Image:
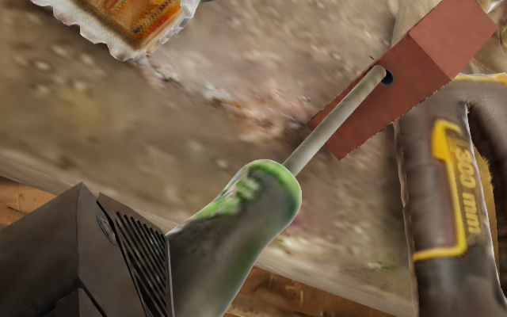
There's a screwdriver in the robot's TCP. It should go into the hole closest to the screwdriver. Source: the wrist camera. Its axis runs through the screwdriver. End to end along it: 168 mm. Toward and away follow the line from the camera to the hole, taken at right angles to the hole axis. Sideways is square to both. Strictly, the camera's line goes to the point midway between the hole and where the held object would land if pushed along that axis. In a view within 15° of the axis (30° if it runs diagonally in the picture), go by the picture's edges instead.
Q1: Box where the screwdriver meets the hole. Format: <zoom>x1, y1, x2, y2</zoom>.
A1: <zoom>320, 20, 420, 120</zoom>
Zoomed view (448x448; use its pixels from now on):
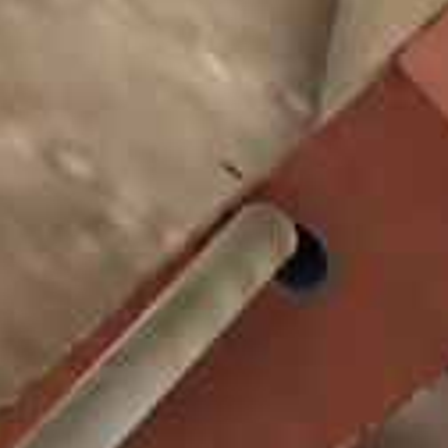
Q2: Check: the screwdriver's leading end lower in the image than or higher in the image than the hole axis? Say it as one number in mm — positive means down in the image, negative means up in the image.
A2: -3.0
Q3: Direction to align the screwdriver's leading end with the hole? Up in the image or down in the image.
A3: Down
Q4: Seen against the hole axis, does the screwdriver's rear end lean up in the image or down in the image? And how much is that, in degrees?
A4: 1° down
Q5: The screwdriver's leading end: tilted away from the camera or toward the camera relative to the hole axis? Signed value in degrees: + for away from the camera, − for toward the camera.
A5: 1
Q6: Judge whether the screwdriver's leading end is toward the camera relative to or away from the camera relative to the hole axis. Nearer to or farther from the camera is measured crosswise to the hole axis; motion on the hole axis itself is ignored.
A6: Toward
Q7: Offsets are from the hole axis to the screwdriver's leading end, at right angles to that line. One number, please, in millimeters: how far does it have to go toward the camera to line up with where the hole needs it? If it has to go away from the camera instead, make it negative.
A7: -1.9 mm
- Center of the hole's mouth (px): (292, 256)
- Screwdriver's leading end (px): (270, 228)
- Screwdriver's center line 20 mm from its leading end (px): (152, 347)
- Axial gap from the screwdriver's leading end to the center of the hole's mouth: 1.7 mm
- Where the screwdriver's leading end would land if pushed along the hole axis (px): (280, 218)
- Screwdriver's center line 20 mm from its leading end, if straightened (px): (148, 346)
